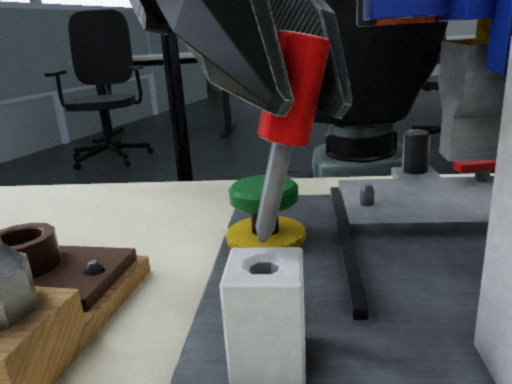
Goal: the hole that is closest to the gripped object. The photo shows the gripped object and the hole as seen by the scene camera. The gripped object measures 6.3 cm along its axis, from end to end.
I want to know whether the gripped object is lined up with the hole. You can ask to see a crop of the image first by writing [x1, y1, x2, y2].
[190, 120, 350, 280]
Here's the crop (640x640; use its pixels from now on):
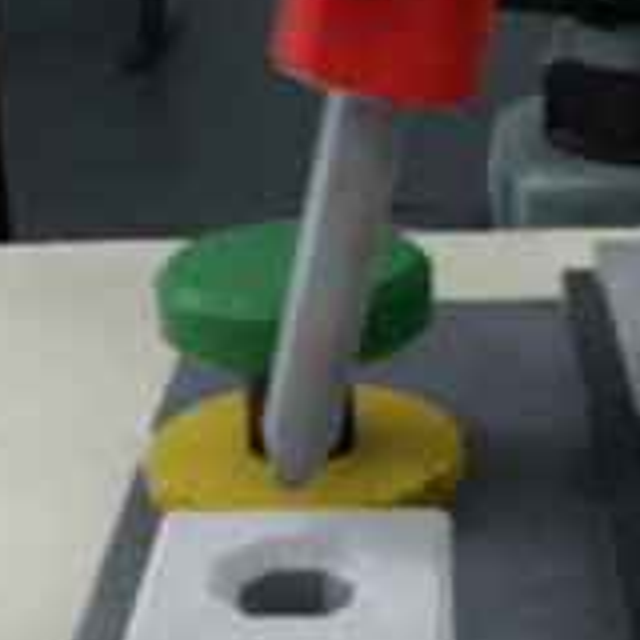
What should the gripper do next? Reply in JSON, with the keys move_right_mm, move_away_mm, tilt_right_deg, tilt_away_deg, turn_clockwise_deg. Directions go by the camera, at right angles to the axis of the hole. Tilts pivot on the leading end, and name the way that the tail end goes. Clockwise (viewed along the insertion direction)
{"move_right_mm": 0.0, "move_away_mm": -6.0, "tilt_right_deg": -14, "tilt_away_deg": -2, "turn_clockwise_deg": 0}
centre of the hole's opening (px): [294, 574]
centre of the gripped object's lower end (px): [289, 487]
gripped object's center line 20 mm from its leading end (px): [337, 248]
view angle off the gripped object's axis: 67 degrees
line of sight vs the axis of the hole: 62 degrees
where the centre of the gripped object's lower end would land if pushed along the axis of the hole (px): [292, 538]
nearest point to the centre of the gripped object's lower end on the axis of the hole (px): [291, 521]
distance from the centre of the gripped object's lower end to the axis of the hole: 6.0 mm
